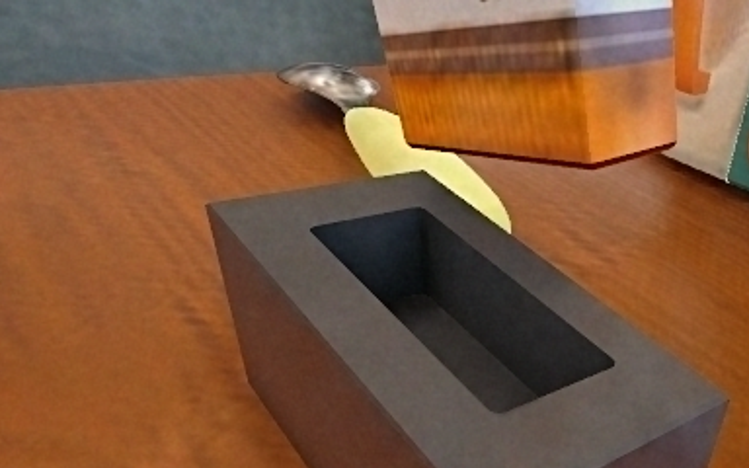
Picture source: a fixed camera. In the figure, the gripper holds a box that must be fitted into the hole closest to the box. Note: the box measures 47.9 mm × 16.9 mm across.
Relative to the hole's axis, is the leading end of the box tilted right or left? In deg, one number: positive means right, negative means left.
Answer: 12

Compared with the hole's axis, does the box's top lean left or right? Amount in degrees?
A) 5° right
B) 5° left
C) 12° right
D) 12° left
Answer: D

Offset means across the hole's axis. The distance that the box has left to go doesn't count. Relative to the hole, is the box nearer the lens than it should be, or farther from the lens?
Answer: Farther

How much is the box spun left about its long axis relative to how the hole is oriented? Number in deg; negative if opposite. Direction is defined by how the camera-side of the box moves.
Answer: -2

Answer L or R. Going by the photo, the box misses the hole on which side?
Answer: R

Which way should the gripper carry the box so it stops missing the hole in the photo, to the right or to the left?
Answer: It should carry it to the left.

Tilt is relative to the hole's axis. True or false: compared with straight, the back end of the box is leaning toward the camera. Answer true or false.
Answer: false

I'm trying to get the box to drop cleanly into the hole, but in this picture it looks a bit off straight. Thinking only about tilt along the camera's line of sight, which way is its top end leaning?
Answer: Away from the camera
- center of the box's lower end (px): (528, 149)
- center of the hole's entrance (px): (451, 290)
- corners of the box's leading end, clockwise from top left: (403, 149), (486, 132), (682, 148), (592, 173)
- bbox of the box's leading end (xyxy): [403, 132, 682, 173]
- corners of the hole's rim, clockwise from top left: (306, 227), (421, 205), (619, 364), (495, 416)
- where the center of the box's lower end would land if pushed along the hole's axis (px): (523, 224)
